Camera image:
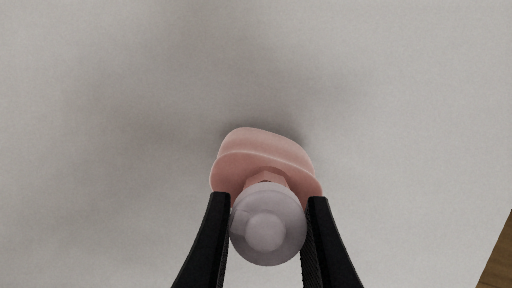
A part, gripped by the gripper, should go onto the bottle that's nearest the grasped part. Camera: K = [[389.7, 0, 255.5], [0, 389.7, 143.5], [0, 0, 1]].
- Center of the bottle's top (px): (266,206)
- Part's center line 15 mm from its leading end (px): (267,230)
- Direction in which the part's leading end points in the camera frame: [0.01, -0.11, 0.99]
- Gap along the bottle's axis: 0.0010 m
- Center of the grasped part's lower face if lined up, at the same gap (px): (266,207)
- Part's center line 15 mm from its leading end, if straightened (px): (267,232)
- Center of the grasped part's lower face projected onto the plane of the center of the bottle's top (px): (267,215)
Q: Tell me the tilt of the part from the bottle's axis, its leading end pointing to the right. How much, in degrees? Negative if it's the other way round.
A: -1
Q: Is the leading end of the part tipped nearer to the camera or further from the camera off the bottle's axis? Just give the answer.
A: Further
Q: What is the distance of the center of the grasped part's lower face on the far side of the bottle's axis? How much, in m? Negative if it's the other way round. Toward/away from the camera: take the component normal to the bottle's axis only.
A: 0.0031
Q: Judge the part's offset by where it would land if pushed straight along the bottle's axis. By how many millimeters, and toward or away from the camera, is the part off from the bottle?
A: 3.1 mm away from the camera.
